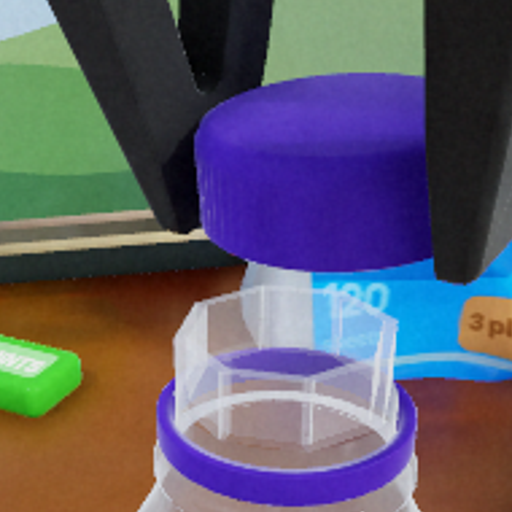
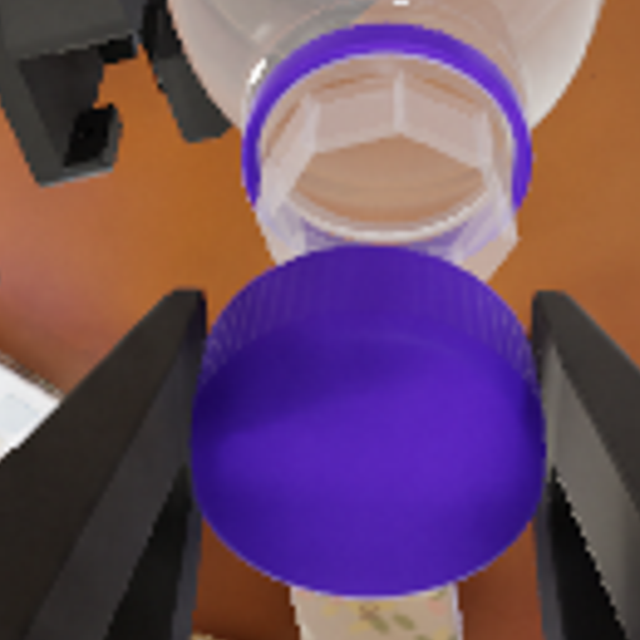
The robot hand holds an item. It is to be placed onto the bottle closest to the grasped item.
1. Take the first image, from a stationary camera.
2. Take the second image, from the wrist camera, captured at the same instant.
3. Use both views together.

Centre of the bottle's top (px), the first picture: [285, 328]
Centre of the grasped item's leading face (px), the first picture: [337, 213]
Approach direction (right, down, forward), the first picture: [0.08, 0.87, 0.48]
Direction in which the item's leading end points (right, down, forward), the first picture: [0.13, 0.84, 0.52]
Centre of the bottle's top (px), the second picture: [387, 229]
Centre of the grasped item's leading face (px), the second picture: [367, 380]
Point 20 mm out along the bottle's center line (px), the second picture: [388, 391]
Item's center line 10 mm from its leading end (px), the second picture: [367, 464]
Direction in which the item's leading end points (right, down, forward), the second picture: [0.02, -0.42, 0.91]
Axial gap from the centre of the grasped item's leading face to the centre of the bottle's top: 11.1 mm
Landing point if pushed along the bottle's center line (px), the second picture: [368, 294]
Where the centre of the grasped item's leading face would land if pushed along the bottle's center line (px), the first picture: [331, 304]
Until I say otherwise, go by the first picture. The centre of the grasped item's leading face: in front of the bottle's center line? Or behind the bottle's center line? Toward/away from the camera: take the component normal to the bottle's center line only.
Behind
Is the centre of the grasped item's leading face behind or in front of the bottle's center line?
Behind
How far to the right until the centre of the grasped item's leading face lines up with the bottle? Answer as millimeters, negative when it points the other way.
-4.9
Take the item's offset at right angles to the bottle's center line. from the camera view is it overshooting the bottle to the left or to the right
to the right
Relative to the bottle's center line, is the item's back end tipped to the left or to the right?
Left
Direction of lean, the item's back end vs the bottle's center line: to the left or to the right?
Left
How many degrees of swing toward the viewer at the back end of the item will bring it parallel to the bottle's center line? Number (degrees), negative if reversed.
-3.6
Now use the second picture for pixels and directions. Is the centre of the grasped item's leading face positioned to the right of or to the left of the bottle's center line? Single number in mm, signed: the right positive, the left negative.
-1.7
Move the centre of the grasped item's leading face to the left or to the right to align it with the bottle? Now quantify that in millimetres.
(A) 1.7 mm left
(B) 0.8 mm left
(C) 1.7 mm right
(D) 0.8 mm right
C
